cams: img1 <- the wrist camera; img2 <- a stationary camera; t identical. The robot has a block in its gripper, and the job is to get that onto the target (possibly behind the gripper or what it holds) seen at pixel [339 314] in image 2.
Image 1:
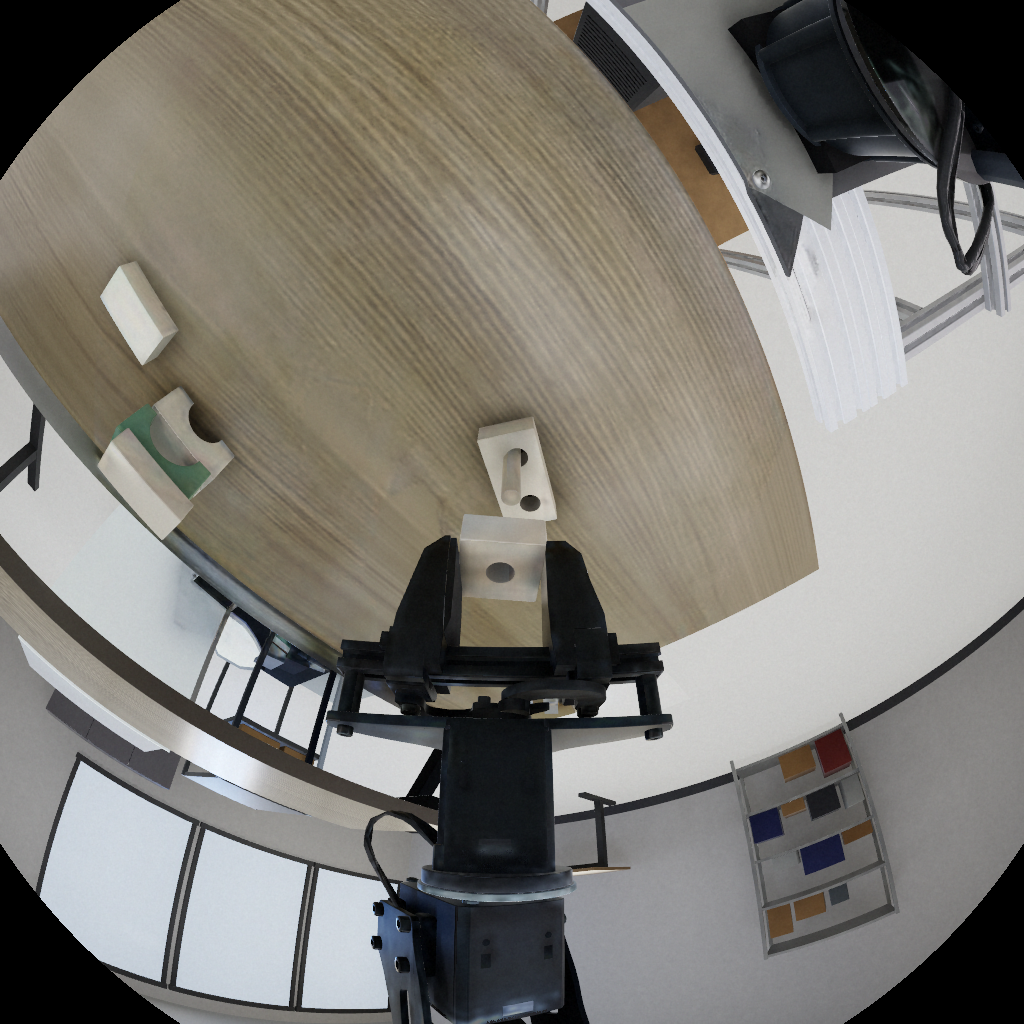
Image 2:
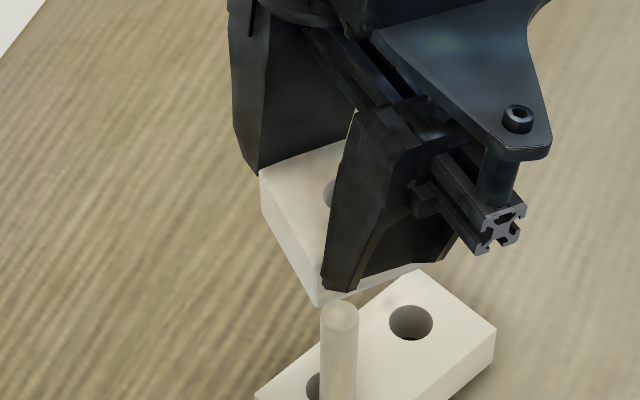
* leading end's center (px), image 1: (501, 546)
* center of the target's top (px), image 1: (510, 498)
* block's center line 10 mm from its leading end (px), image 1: (500, 563)
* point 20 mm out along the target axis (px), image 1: (510, 526)
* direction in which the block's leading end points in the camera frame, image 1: [0.00, -0.59, 0.81]
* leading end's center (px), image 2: (348, 237)
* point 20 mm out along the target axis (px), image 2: (341, 261)
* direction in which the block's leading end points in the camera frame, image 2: [0.03, 0.64, 0.77]
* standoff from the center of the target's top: 3.23 cm
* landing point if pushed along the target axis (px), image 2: (345, 324)
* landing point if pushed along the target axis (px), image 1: (503, 497)
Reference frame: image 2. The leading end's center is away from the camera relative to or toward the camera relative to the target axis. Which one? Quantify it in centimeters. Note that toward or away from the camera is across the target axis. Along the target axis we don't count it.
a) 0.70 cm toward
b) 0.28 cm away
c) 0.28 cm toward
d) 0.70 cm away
c
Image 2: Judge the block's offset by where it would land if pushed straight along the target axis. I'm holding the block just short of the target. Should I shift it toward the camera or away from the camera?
I should shift it away from the camera.
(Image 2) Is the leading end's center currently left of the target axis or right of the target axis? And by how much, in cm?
0.14 cm right
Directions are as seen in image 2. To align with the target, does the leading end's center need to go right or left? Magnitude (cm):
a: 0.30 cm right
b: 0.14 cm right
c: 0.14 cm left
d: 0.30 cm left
c
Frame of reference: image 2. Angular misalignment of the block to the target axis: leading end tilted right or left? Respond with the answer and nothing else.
right
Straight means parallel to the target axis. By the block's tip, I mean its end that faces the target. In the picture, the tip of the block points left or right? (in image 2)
right
